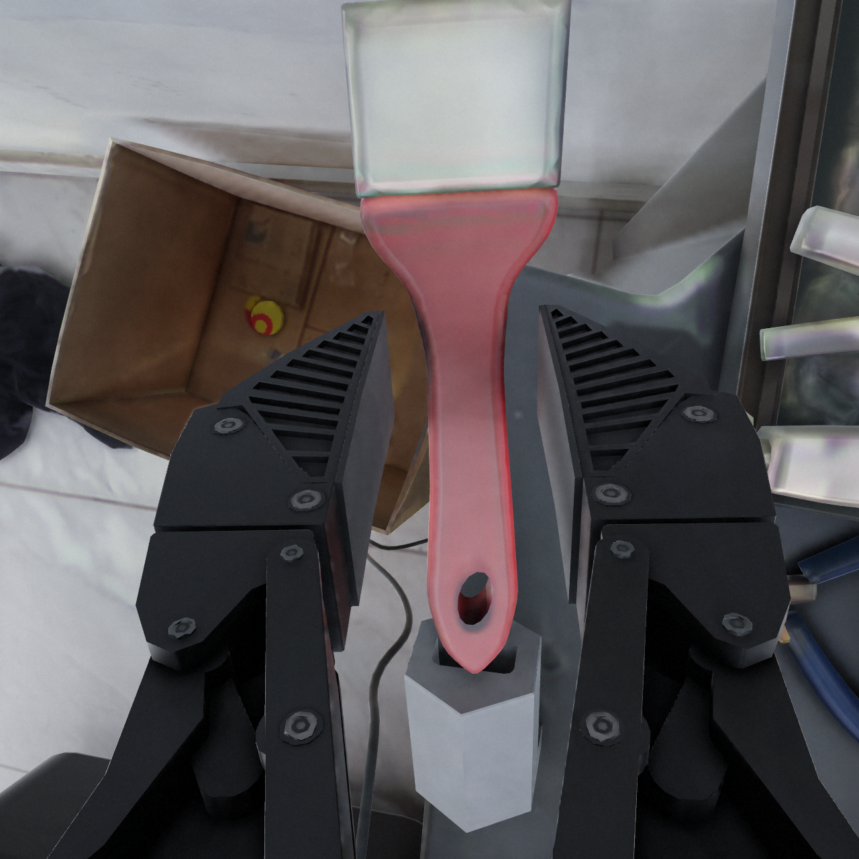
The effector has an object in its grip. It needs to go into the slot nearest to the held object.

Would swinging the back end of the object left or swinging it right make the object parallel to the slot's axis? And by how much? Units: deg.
0°
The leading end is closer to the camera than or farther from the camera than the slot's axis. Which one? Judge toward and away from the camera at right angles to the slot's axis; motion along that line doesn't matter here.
closer
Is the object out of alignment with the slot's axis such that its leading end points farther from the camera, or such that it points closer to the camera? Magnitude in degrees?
0°
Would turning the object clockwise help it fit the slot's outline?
Yes.
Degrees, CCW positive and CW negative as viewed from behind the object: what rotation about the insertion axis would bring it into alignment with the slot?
-11°
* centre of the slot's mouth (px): (474, 654)
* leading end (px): (474, 663)
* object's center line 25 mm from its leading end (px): (472, 599)
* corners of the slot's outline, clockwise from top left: (437, 635), (517, 646), (513, 675), (430, 663)
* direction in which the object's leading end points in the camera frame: [0.05, 0.85, 0.52]
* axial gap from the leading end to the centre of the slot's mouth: 0.95 cm
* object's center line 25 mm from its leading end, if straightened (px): (472, 599)
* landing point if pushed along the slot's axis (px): (475, 685)
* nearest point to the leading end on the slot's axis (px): (473, 632)
